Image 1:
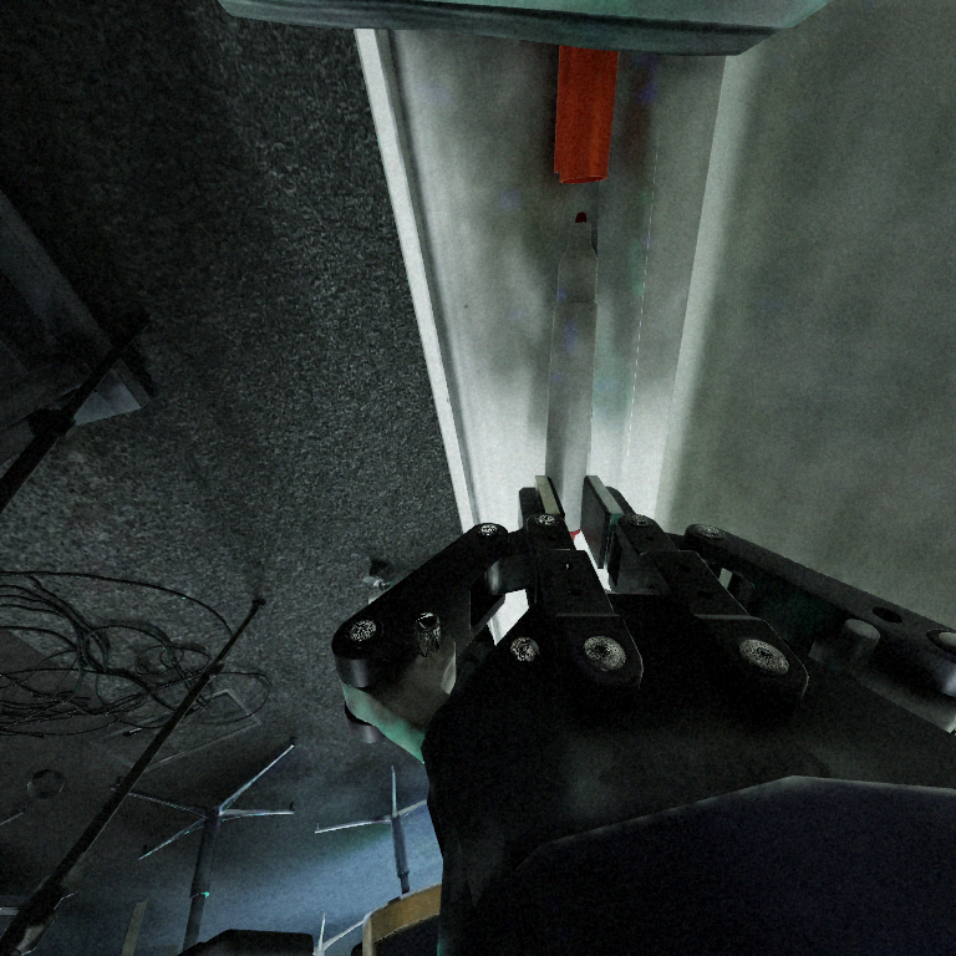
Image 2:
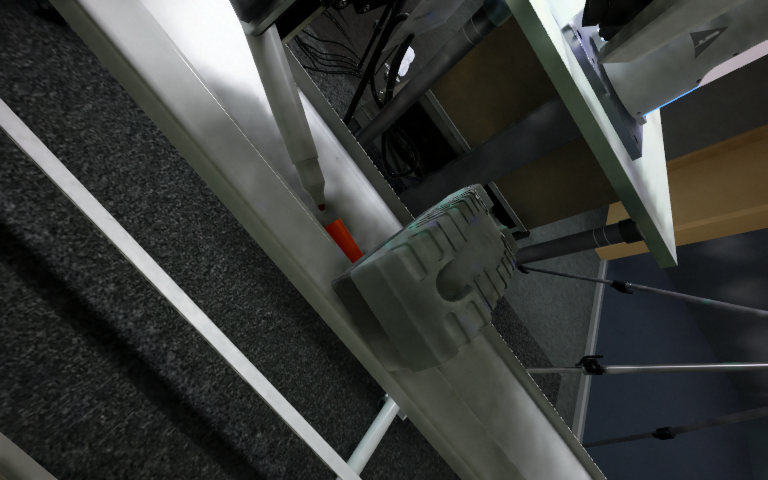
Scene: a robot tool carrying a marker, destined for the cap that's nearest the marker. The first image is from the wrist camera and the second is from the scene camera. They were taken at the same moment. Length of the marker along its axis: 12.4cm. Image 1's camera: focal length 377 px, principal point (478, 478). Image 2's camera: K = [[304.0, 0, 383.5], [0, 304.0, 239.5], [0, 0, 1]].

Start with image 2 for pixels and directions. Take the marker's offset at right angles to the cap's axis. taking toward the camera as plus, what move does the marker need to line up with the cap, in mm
-1 mm

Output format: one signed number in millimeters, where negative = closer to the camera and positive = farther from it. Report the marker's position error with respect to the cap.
-1

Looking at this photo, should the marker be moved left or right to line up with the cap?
It should be moved left.

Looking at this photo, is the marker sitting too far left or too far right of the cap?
It's sitting too far right.

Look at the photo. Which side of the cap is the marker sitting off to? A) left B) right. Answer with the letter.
B

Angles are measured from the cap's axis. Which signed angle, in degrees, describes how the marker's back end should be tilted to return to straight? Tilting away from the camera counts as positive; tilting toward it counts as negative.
+8°

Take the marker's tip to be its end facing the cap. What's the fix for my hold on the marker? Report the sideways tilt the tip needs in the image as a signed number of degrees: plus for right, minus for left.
14°
